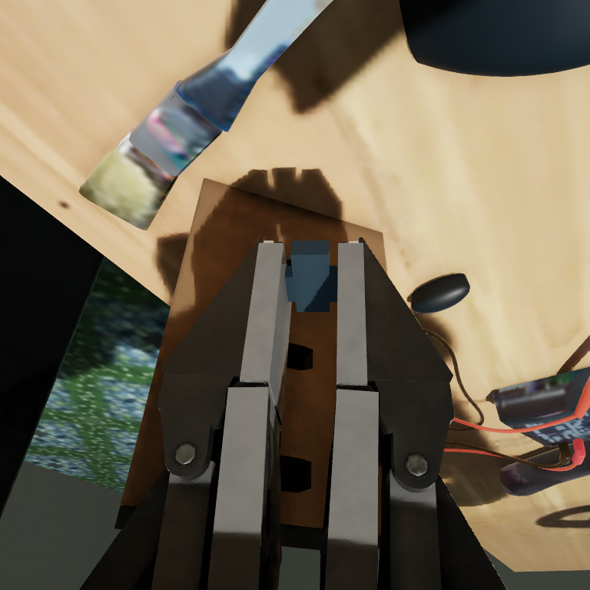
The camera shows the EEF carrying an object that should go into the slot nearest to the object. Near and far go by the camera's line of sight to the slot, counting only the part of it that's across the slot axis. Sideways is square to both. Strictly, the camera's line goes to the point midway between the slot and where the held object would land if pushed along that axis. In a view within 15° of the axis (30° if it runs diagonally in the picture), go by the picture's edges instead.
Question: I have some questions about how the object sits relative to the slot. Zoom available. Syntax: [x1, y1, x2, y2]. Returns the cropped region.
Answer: [150, 170, 400, 420]
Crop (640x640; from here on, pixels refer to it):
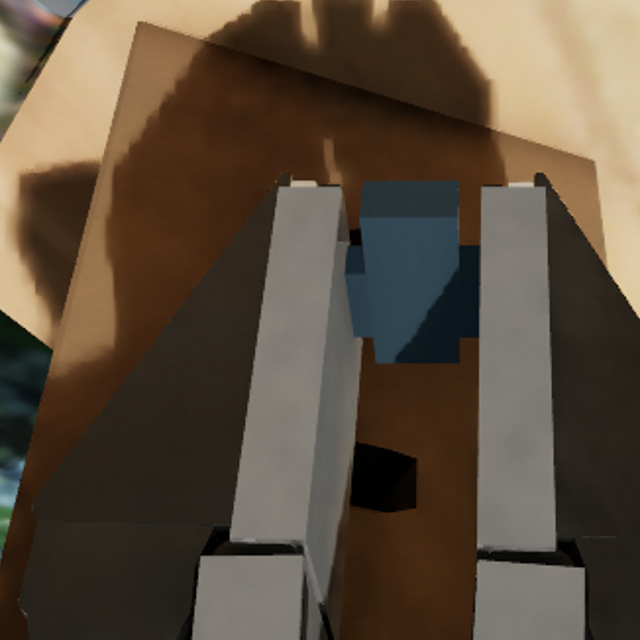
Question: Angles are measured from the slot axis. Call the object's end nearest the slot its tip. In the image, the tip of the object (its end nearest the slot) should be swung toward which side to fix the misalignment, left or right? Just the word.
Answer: left
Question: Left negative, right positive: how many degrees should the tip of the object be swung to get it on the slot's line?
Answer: -21°
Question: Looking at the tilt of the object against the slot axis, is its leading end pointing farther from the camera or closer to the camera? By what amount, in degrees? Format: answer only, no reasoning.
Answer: Farther, 13°
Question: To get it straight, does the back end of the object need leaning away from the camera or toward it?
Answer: Away from the camera
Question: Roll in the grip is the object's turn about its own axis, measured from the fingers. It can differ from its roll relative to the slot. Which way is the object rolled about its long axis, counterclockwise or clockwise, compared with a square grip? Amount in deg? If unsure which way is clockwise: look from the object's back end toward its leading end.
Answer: Counterclockwise, 1°
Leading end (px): (418, 344)
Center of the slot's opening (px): (347, 471)
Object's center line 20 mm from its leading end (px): (411, 222)
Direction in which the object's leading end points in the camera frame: [0.07, 0.59, 0.80]
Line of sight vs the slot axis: 35°
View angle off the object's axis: 35°
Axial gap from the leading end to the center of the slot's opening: 28 mm
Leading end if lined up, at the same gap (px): (433, 350)
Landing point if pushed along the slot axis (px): (334, 466)
